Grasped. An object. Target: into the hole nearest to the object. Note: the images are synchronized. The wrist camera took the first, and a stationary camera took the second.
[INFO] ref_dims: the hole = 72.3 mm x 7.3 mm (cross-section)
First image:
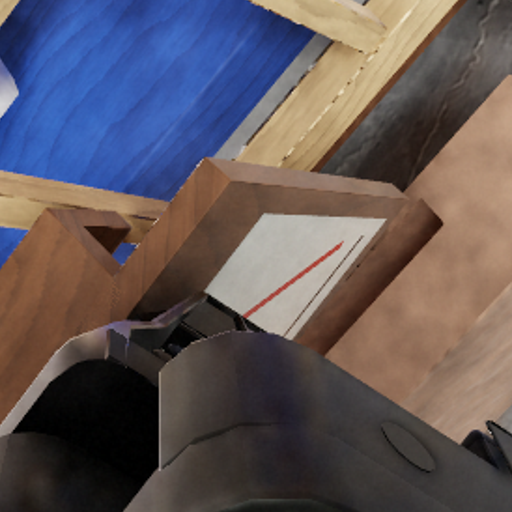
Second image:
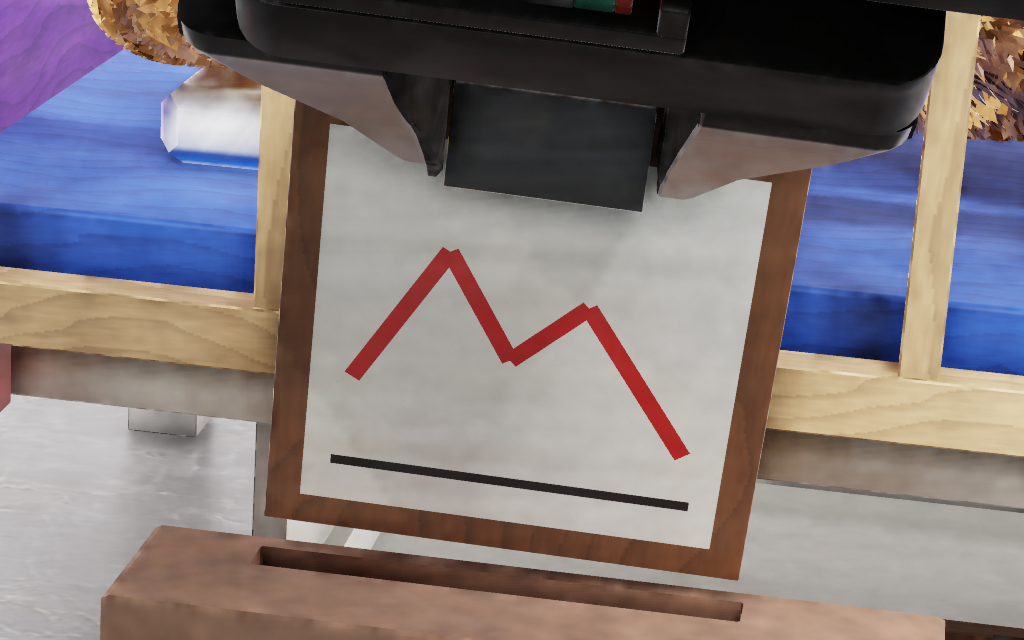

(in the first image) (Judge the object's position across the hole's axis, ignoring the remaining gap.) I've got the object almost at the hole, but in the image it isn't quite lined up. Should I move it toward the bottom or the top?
bottom
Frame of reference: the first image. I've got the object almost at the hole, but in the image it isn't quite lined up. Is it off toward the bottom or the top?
top
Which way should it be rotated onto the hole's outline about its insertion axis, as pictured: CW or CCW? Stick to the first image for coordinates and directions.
CW
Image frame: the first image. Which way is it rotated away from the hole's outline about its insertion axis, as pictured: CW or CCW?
CCW
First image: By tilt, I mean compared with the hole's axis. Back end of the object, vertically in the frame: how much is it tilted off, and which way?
5°, down
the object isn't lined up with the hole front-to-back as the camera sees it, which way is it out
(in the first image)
back, away from the camera
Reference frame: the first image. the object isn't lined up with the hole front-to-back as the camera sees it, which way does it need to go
forward, toward the camera
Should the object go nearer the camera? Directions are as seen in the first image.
Yes
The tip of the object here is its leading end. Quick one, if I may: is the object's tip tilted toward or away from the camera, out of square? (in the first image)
Away
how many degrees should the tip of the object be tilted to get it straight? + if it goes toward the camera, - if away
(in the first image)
+12°
